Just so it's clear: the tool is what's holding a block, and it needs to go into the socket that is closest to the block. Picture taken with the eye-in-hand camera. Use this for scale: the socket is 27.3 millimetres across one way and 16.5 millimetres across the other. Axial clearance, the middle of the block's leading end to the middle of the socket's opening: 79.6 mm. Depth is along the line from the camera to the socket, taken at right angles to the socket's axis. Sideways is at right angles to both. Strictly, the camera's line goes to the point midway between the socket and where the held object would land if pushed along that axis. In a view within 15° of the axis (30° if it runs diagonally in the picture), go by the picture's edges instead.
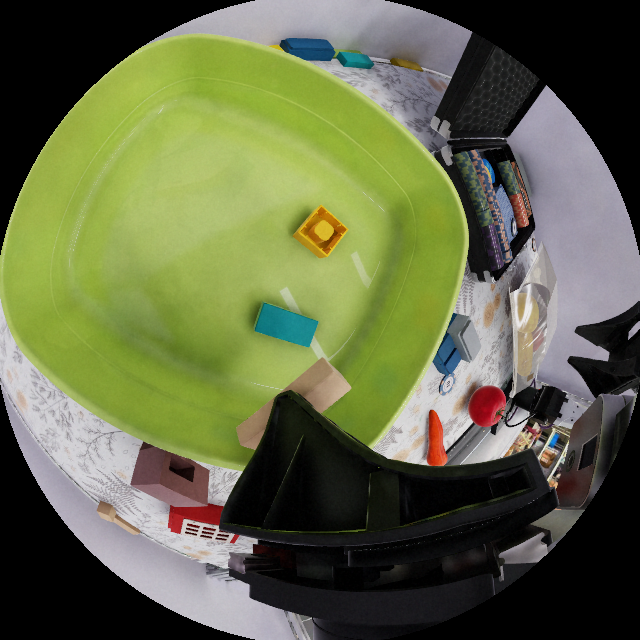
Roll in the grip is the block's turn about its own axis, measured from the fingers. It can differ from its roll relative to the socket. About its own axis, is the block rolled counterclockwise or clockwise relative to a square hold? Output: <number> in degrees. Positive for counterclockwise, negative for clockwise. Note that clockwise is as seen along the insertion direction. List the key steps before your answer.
Across its leading end, its midline runs from (248, 432) to (254, 450)
Square in the fingers, that would run from (250, 433) to (252, 449)
So it's rolled about 10° counterclockwise
Answer: 10

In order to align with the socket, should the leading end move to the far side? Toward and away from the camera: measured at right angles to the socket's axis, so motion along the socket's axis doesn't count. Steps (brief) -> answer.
Leading end at (251, 441), socket at (182, 468)
Gap along the axis ≈ 79.6 mm
Pushed straight in, it lands at (176, 459)
Its miss has a component of 3.4 px to the near side
Scale that way ≈ 0.83 px/mm
Offset = 3.4 / 0.83 = 4.1 mm
Answer: yes

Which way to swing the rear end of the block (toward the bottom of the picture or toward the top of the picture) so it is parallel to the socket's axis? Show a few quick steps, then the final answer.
Leading end at (251, 441)
50 mm back along its center line: (306, 398)
If it were straight, that would be at (319, 417)
The difference has a component of 21.3 px toward the top of the picture
At about 1.6 px/mm, that's 21.3 / 1.6 = 13.3 mm
Its rear end leans asin(13.3 / 50) = 15° that way, so its leading end points toward the bottom of the picture
Answer: down

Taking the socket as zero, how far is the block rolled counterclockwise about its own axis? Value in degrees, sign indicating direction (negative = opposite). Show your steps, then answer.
Across its leading end, its midline runs from (248, 432) to (254, 450)
Matched to the socket, that would run from (250, 433) to (252, 449)
So it's rolled about 9° counterclockwise
Answer: 9
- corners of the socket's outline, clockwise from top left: (172, 452), (194, 466), (193, 482), (168, 469)
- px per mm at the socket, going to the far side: 0.8
